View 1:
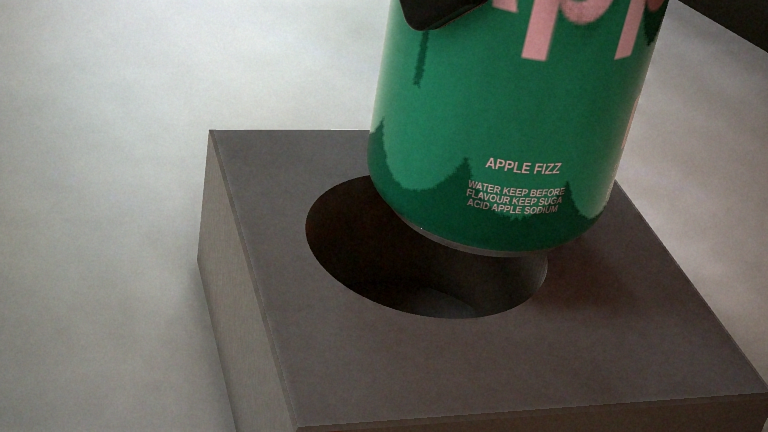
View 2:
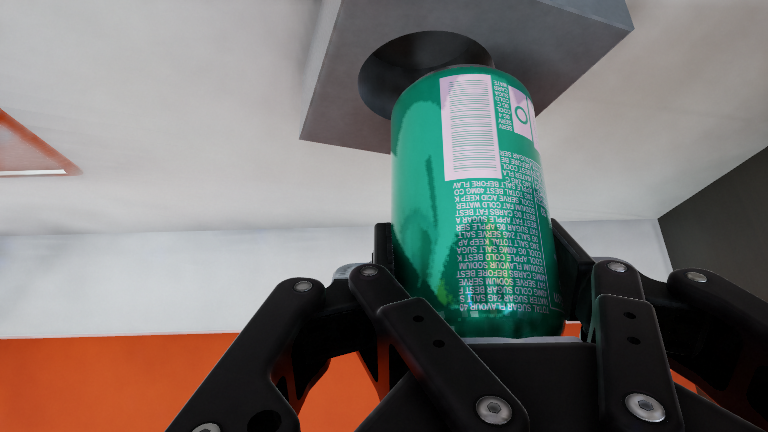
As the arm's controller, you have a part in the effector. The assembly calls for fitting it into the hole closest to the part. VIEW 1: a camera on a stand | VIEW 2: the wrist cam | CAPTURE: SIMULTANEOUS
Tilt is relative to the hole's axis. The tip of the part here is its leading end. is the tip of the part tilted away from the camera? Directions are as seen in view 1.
yes
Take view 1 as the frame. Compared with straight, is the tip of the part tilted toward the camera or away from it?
The tip is tilted 2° away from the camera.
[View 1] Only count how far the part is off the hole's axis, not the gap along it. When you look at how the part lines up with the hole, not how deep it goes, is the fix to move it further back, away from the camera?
No
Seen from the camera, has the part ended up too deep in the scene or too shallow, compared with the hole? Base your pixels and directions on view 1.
Too deep
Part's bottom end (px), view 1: (481, 197)
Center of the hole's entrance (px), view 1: (427, 240)
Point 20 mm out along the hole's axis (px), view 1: (442, 169)
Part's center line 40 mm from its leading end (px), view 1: (515, 48)
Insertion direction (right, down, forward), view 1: [-0.16, 0.82, 0.55]
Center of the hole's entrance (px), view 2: (425, 84)
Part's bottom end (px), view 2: (458, 102)
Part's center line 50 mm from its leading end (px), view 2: (467, 212)
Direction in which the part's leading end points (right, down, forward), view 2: [0.01, -0.92, 0.38]
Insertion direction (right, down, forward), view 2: [-0.03, -0.92, 0.39]
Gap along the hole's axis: 9 mm
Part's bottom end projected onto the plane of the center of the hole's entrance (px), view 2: (456, 85)
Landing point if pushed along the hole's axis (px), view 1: (473, 229)
